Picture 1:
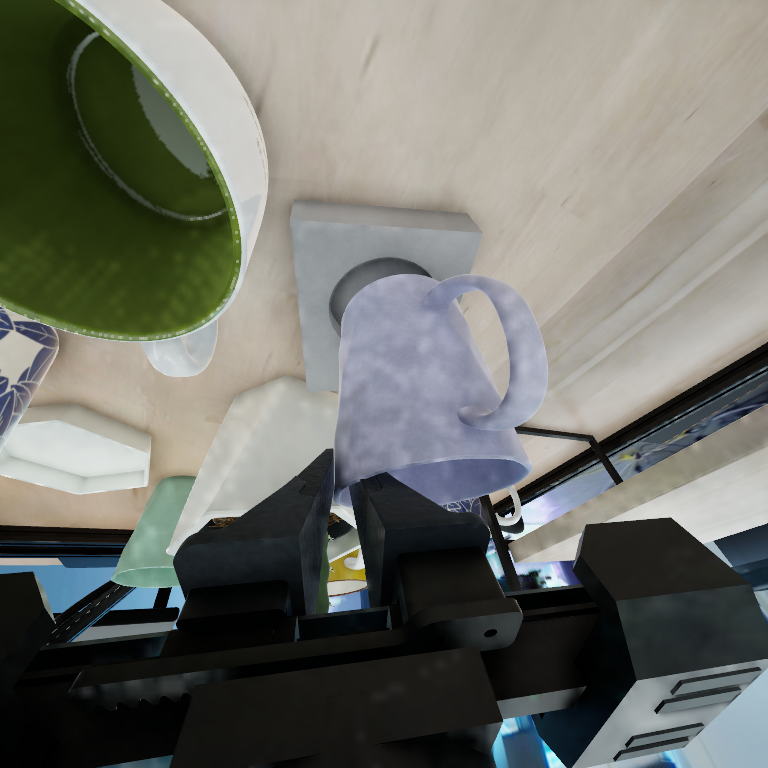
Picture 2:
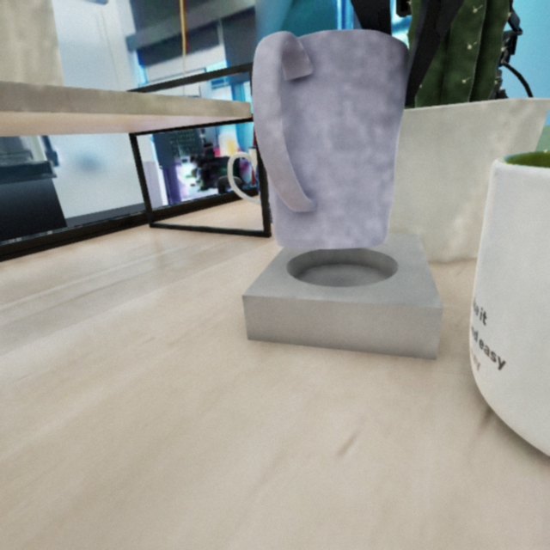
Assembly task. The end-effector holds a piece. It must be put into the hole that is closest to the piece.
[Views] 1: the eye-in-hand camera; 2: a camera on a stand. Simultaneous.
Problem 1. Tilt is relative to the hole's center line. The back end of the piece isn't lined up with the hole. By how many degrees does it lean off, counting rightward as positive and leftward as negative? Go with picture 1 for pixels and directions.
-3°
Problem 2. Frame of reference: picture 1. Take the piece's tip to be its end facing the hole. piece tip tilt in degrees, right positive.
3
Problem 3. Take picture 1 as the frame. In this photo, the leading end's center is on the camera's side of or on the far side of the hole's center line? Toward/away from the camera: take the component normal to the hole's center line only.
Camera's side
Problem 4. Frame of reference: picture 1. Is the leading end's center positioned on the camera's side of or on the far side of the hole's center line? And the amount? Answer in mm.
Camera's side, 3.3 mm
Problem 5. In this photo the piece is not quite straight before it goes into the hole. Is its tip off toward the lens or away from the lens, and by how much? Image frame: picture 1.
Toward the lens, 10°
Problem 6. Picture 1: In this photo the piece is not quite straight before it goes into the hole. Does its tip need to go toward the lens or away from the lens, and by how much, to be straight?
Away from the lens, 10°
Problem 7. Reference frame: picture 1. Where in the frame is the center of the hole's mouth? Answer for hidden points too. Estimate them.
(385, 311)
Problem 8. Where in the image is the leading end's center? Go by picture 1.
(399, 320)
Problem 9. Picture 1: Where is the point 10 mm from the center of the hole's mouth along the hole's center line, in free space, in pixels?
(387, 320)
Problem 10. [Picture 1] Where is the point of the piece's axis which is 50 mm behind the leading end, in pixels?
(412, 391)
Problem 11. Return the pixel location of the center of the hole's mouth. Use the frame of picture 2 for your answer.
(340, 264)
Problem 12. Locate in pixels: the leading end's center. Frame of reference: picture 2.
(329, 242)
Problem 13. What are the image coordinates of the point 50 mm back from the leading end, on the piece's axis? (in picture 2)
(329, 159)
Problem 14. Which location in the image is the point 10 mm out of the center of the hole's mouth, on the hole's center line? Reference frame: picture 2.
(340, 250)
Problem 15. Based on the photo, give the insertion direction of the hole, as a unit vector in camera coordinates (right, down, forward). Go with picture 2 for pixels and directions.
[0.08, 0.92, 0.38]
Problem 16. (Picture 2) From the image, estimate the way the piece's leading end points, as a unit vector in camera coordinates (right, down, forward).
[0.03, 0.98, 0.20]
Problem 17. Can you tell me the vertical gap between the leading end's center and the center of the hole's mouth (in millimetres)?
16.9 mm
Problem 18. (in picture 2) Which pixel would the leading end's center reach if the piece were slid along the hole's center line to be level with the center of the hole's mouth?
(330, 267)
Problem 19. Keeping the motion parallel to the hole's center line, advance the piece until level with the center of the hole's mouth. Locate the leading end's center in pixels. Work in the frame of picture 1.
(395, 304)
